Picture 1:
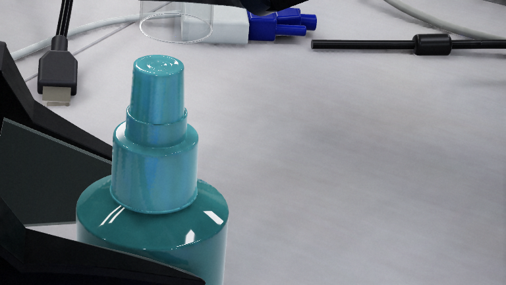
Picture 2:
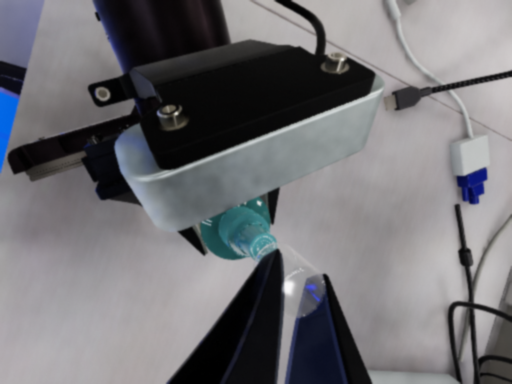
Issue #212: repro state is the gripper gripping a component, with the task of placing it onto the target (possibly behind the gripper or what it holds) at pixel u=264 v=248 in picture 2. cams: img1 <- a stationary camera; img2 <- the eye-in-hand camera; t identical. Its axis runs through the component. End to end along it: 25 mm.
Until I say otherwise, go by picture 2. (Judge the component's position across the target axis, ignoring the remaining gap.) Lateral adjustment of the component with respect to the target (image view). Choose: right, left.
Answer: Left
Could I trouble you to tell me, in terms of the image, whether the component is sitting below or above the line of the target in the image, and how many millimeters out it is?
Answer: Below, 4 mm
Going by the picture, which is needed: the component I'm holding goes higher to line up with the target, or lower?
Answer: higher
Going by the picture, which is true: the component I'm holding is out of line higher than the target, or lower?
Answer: lower
